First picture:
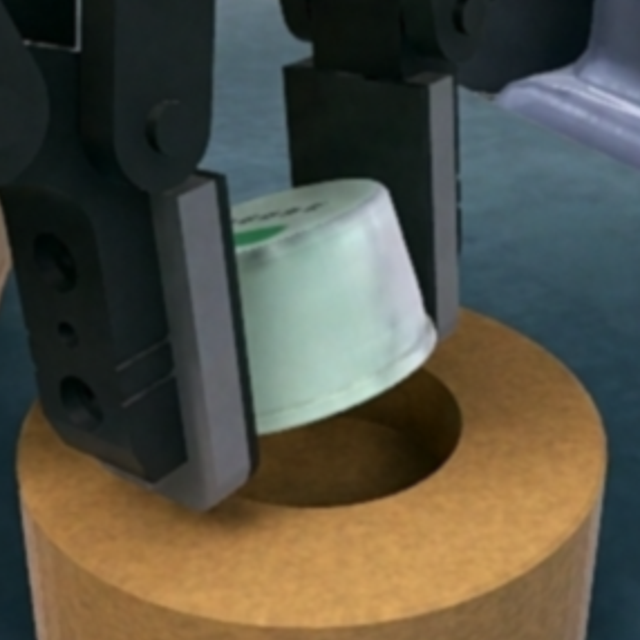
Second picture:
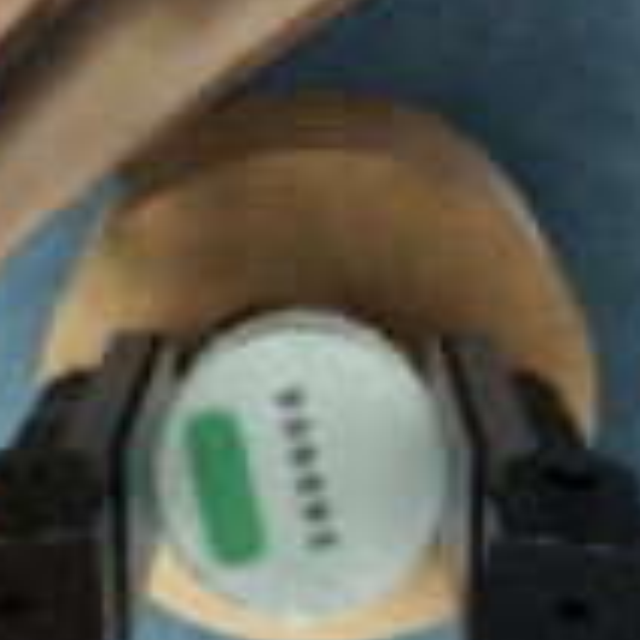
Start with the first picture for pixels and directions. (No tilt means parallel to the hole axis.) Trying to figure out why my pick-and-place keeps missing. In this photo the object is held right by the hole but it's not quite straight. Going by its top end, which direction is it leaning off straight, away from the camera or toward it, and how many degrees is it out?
Away from the camera, 12.9°
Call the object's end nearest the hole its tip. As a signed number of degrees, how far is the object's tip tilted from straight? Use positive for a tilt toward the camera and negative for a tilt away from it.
+12.9°
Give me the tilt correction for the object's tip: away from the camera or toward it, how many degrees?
Away from the camera, 12.9°
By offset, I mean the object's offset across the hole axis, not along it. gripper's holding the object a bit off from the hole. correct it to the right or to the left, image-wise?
to the right
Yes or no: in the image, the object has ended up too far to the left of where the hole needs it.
Yes
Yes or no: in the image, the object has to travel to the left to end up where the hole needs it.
No
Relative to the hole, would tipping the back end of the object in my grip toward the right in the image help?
Yes
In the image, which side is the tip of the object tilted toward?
Right
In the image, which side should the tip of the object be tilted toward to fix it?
Left
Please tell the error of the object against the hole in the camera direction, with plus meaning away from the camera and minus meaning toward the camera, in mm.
-2 mm
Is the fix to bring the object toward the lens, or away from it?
Away from the lens, 2 mm.
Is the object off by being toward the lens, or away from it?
Toward the lens, 2 mm.
